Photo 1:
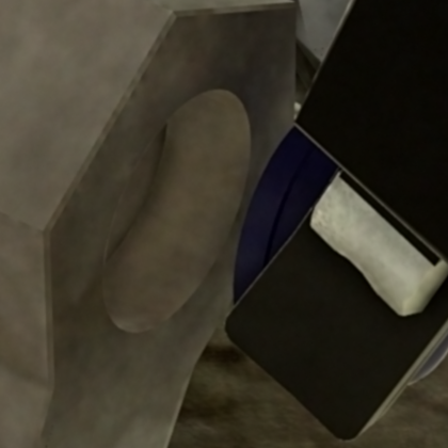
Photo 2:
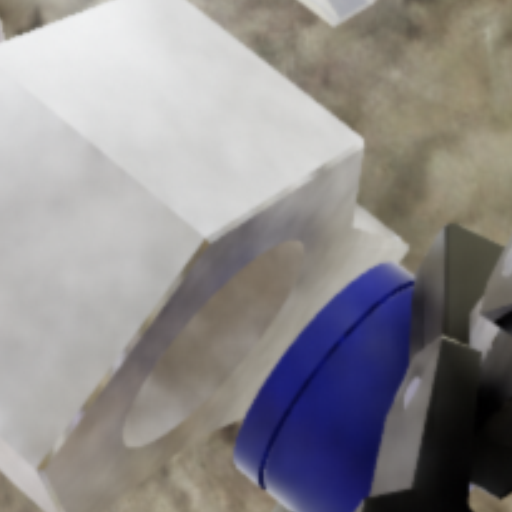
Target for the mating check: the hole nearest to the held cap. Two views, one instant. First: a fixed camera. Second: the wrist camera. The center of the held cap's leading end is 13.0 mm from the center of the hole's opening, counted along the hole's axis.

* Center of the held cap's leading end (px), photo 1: [293, 226]
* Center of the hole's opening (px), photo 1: [177, 211]
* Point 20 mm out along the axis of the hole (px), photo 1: [308, 269]
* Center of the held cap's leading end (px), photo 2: [321, 366]
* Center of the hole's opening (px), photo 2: [217, 344]
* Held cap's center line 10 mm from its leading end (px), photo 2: [384, 416]
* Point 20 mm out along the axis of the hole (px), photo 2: [336, 445]
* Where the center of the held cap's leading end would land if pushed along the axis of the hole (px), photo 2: [242, 301]
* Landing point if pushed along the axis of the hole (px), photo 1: [210, 189]
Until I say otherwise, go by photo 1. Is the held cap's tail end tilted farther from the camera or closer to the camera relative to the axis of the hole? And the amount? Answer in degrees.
Farther, 1°
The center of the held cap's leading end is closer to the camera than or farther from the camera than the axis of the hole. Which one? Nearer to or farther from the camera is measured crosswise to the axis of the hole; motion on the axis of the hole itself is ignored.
Farther
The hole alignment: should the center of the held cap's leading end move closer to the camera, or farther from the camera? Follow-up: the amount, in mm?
Closer, 6.1 mm
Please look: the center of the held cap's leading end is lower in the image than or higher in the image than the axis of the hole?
Higher
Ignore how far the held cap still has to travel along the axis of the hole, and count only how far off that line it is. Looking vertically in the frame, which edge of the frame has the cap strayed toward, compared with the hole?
The top edge
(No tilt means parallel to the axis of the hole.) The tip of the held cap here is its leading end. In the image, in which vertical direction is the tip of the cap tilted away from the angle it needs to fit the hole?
Down
